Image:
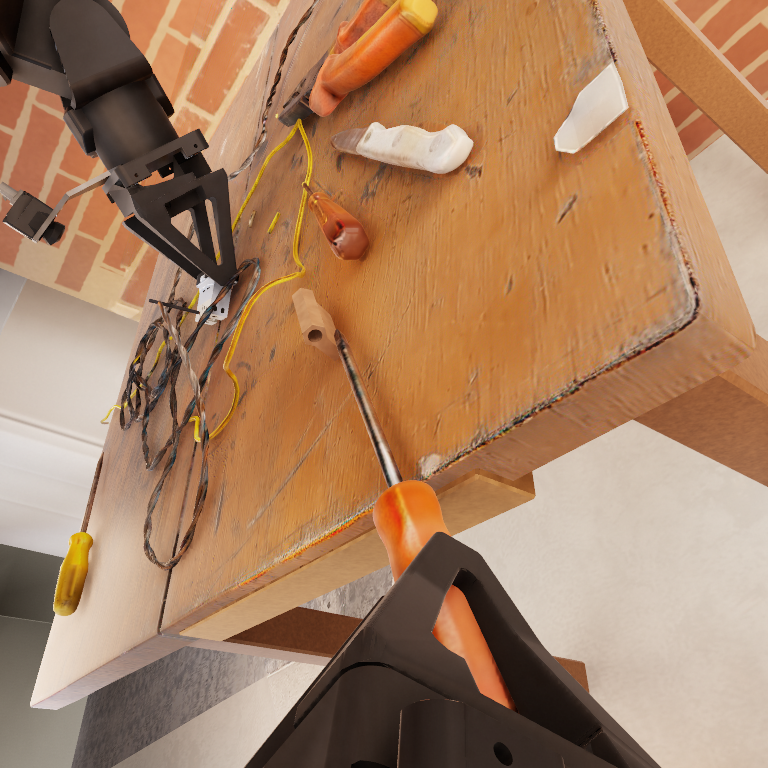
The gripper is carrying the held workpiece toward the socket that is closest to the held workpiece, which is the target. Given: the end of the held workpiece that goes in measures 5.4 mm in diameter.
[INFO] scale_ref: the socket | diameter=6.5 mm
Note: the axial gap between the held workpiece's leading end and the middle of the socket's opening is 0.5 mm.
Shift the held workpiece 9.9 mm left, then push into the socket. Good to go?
Yes. It's already straight, so go ahead.
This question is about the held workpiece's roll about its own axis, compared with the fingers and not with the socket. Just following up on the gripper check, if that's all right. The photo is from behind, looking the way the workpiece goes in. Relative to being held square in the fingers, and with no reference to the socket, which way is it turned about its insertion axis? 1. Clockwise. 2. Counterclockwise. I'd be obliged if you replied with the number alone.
1
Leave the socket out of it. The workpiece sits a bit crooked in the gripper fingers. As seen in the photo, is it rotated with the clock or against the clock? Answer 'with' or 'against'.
with
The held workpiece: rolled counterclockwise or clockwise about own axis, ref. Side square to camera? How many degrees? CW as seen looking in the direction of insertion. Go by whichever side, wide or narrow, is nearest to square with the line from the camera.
25° counterclockwise
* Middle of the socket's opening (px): [315, 335]
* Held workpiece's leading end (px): [336, 329]
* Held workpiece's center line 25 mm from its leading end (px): [348, 360]
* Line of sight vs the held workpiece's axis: 32°
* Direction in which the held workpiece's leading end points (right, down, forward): [-0.25, -0.57, 0.78]
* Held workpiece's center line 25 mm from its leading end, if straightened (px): [347, 359]
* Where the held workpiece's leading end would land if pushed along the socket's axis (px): [336, 329]
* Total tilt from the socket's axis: 1°
